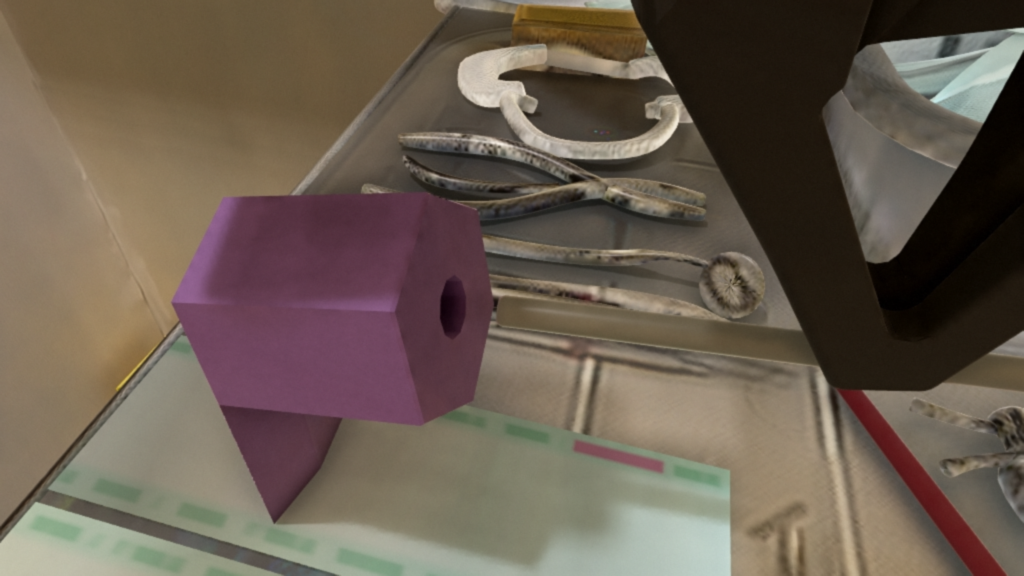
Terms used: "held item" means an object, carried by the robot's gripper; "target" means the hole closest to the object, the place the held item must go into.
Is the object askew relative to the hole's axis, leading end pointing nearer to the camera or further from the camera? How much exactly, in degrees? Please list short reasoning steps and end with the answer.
If it were straight, the object would be seen about 71° from end-on
It's seen about 82° from end-on
Its rear end leans 82 - 71 = 11° further from the camera, so its leading end points nearer to the camera
=> nearer, 11°
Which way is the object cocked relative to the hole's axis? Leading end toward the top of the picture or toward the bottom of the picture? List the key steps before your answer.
Leading end at (498, 310)
50 mm back along its center line: (805, 348)
If it were straight, that would be at (823, 322)
The difference has a component of 27.4 px toward the bottom of the picture
At about 6.56 px/mm, that's 27.4 / 6.56 = 4.2 mm
Its rear end leans asin(4.2 / 50) = 5° that way, so its leading end points toward the top of the picture
=> up
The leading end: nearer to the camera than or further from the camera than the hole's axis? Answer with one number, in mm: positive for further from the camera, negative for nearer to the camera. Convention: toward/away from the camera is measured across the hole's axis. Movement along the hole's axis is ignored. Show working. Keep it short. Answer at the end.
Leading end at (498, 310), hole at (453, 307)
Gap along the axis ≈ 7.2 mm
Pushed straight in, it lands at (459, 308)
Its miss has a component of 5.8 px further from the camera
Scale that way ≈ 2.28 px/mm
Offset = 5.8 / 2.28 = 2.5 mm
=> 2.5
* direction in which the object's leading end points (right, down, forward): [-0.98, -0.12, 0.13]
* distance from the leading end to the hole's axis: 2.6 mm
